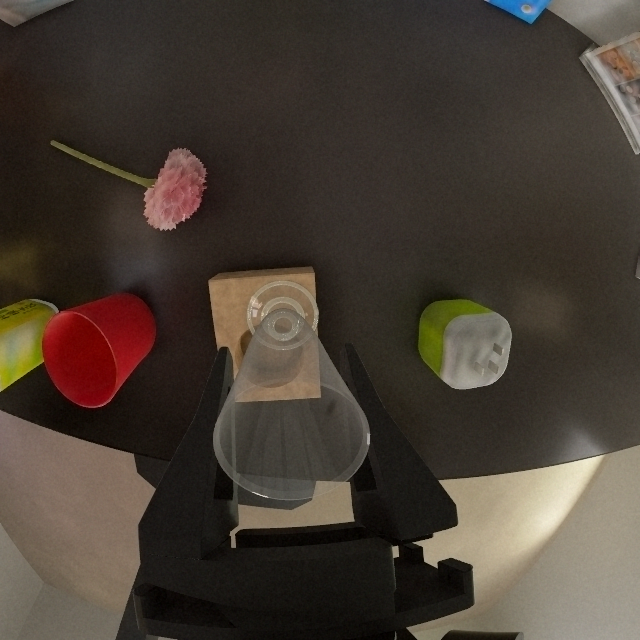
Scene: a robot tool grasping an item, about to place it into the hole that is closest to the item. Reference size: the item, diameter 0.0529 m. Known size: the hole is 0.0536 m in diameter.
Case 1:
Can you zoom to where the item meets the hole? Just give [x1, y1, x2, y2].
[130, 180, 460, 510]
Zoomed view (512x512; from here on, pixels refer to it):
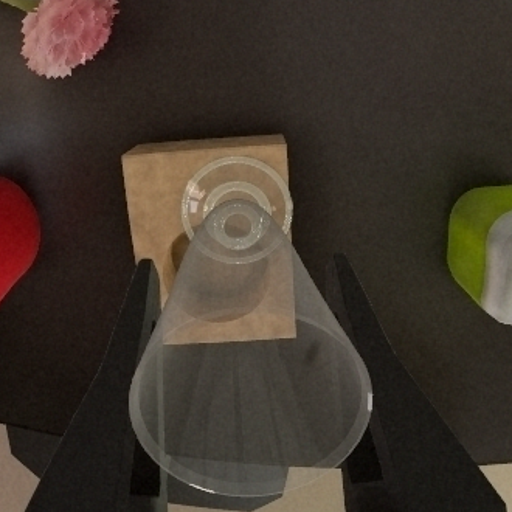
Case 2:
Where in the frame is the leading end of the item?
(236, 210)
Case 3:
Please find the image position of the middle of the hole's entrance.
(215, 274)
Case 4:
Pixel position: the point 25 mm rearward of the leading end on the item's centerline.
(238, 226)
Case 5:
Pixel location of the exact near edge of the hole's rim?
(224, 223)
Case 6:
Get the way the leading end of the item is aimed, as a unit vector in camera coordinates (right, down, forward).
[-0.13, -0.28, 0.95]
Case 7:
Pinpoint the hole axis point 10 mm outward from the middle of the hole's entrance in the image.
(214, 282)
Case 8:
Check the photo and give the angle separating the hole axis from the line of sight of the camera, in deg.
23
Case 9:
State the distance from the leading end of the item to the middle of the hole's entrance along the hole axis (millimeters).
2
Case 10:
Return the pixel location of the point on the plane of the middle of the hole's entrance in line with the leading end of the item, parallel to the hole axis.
(236, 209)
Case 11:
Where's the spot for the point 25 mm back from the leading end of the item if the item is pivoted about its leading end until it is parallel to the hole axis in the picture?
(234, 226)
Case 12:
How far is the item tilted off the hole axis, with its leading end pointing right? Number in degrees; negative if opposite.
-3
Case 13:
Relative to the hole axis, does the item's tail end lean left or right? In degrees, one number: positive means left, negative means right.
-3
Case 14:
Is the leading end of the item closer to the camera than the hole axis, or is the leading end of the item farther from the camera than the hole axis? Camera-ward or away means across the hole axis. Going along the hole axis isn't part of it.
closer
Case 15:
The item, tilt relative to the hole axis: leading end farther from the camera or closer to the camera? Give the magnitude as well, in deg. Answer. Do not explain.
1 degree farther
